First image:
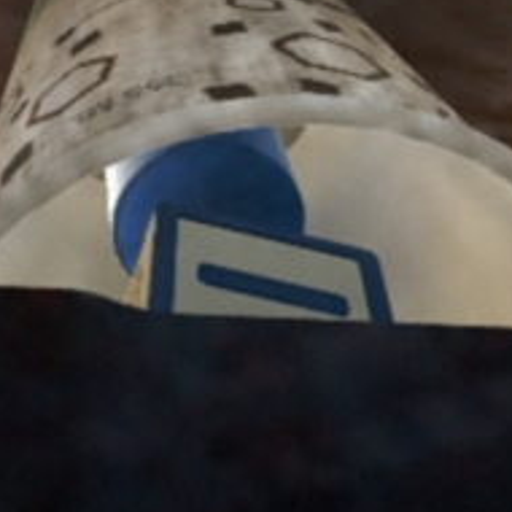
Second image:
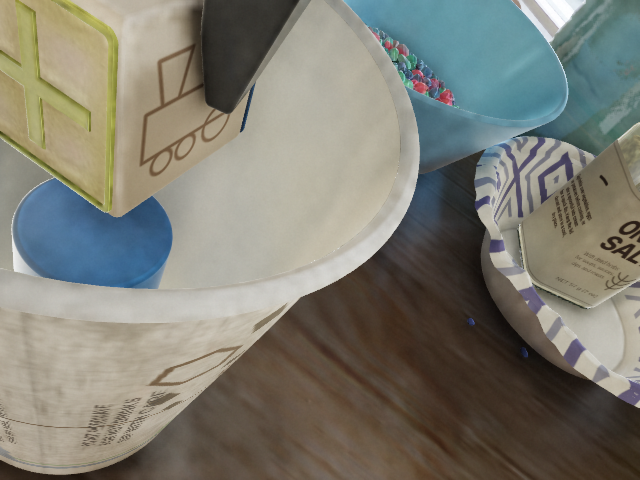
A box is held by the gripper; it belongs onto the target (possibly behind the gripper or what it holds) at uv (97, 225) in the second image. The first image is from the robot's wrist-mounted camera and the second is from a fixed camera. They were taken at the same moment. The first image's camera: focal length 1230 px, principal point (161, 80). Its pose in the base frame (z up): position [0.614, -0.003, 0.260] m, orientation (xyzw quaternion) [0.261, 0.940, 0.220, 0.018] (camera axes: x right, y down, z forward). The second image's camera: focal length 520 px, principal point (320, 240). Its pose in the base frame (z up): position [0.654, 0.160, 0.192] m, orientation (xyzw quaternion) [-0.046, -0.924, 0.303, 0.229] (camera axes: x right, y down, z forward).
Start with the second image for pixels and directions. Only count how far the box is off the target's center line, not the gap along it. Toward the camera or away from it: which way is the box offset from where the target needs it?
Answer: Away
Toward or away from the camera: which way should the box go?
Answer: Toward the camera
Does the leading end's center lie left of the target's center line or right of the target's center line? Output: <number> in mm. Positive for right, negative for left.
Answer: +0.9
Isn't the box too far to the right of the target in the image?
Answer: Yes
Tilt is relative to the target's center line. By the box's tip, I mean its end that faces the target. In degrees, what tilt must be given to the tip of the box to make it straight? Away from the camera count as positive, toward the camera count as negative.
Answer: +1.7°
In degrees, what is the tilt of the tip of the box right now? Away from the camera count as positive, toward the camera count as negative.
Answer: -1.7°
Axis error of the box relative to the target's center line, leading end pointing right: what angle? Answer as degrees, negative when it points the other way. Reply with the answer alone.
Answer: +5.6
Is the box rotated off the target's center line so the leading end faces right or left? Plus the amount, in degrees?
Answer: 5.6 degrees right
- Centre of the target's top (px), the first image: (208, 231)
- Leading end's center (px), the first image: (231, 319)
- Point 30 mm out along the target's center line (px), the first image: (235, 356)
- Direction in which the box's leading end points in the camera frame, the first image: [0.02, -0.44, 0.90]
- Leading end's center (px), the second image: (117, 128)
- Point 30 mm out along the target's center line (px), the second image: (114, 110)
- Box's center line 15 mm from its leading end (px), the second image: (119, 48)
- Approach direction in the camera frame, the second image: [-0.39, 0.58, 0.71]
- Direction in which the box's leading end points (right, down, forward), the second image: [-0.30, 0.62, 0.73]
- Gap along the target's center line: 24.9 mm
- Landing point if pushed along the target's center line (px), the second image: (103, 219)
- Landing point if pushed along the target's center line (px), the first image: (210, 220)
